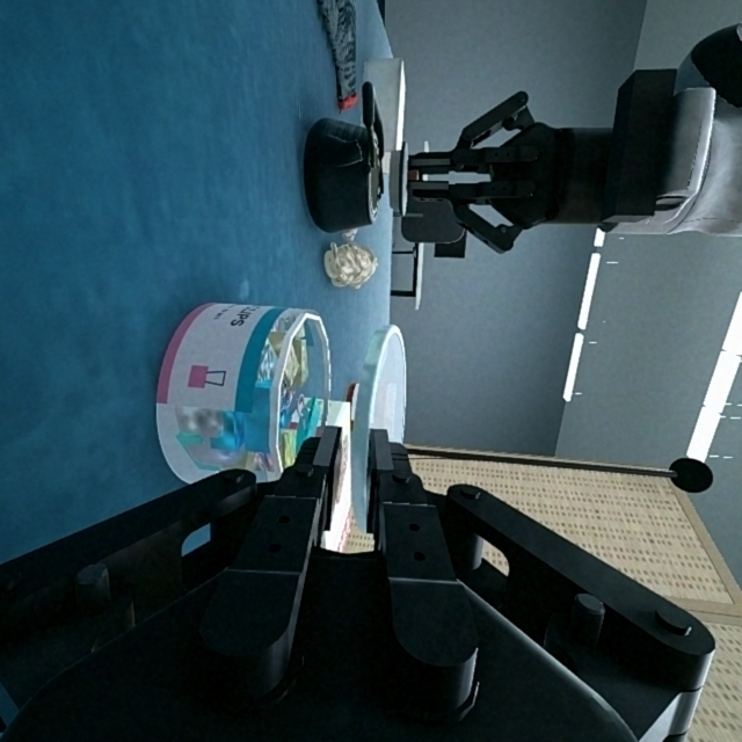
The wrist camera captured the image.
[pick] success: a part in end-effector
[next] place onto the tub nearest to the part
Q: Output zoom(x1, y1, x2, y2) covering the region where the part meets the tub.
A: zoom(100, 260, 470, 630)
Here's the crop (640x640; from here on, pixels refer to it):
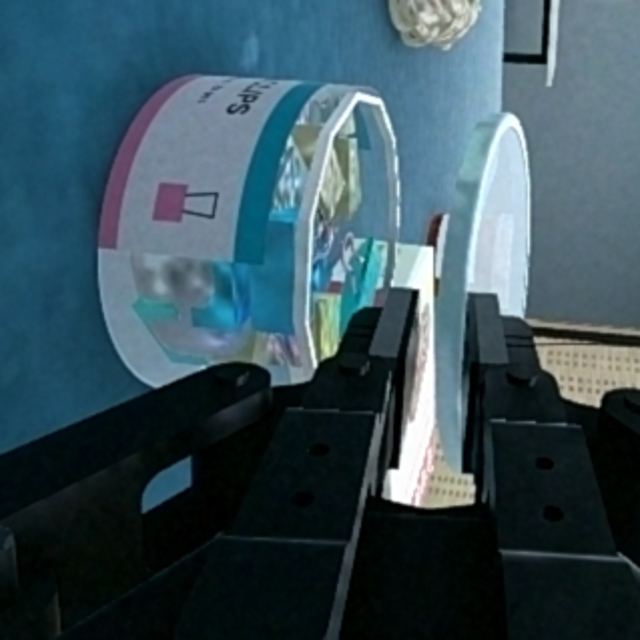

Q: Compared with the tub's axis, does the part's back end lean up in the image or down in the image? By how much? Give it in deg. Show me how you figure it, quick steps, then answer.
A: Leading end at (483, 288)
10 mm back along its center line: (516, 291)
If it were straight, that would be at (517, 291)
The difference has a component of 0.3 px down in the image
At about 3.49 px/mm, that's 0.3 / 3.49 = 0.1 mm
Its back end leans asin(0.1 / 10) = 1° that way, so its leading end points up in the image
Final answer: down, 1°

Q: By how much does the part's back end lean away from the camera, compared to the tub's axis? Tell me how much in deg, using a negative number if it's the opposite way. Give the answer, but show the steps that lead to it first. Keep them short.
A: If it were straight, the part would be seen about 84° from end-on
It's seen about 79° from end-on
Its back end leans 84 - 79 = 5° towards the camera, so its leading end points away from the camera
Final answer: -5

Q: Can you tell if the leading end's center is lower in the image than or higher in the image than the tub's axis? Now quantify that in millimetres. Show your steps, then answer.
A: Leading end at (483, 288), tub at (362, 250)
Gap along the axis ≈ 38.6 mm
Pushed straight on, it lands at (354, 277)
Its miss has a component of 27.5 px down in the image
Scale that way ≈ 3.32 px/mm
Offset = 27.5 / 3.32 = 8.3 mm
Final answer: lower, 8.3 mm

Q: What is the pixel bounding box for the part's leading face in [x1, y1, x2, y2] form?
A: [434, 112, 513, 474]

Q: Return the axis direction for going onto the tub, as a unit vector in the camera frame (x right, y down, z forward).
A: [-0.99, -0.07, 0.13]

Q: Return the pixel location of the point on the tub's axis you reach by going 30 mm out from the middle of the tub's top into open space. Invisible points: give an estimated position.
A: (458, 257)

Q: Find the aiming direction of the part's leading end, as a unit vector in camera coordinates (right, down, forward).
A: [-0.97, -0.06, 0.22]

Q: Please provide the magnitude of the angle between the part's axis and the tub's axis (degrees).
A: 5°
